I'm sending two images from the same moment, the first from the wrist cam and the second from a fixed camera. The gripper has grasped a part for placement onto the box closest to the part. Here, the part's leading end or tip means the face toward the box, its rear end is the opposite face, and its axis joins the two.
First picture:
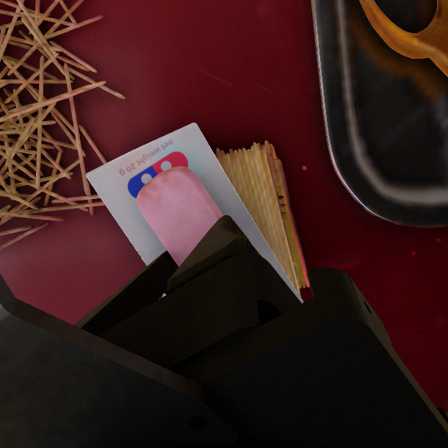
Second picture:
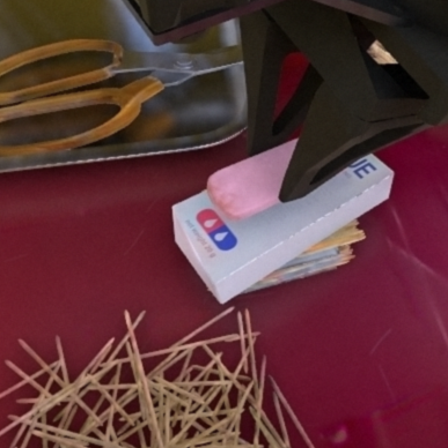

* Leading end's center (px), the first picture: [209, 248]
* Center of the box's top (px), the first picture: [208, 251]
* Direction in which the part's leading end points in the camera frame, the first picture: [0.13, -0.25, 0.96]
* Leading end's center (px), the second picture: [276, 177]
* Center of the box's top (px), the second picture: [282, 192]
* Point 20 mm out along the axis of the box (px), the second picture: [280, 162]
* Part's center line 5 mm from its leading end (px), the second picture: [279, 171]
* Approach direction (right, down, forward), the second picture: [-0.03, 0.64, 0.77]
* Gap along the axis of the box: 10 mm
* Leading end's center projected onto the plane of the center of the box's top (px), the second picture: [277, 191]
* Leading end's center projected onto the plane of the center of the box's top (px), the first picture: [210, 246]

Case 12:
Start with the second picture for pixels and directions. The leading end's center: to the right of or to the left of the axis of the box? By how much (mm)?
Left, 2 mm

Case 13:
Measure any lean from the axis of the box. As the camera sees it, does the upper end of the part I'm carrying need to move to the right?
No

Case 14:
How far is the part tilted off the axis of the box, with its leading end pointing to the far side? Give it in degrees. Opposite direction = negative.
+7

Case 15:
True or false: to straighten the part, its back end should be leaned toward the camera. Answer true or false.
false

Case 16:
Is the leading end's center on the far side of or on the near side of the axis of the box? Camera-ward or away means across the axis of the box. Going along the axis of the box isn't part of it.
Far side

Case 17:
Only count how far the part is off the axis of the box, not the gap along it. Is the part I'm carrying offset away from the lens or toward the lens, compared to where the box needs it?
It's offset away from the lens.

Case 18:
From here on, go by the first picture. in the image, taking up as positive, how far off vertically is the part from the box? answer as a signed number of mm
+2 mm

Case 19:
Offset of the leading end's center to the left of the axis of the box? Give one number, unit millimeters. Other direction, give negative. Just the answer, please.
-1
